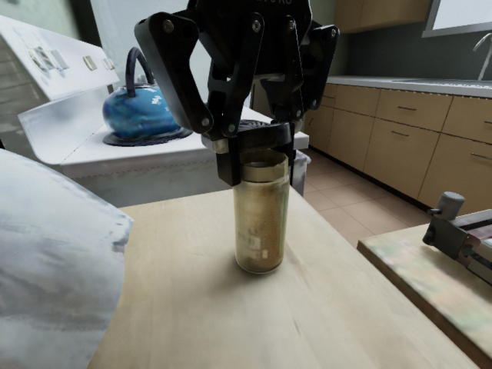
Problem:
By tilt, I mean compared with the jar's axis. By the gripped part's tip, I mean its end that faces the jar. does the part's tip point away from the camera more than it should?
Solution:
no
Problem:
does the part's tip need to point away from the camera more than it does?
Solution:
yes
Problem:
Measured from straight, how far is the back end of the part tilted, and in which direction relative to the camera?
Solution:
11.1°, away from the camera
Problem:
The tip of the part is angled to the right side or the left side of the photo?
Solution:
It is angled to the right side.
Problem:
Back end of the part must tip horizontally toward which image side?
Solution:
Right
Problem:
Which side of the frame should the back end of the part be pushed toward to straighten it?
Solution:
Right
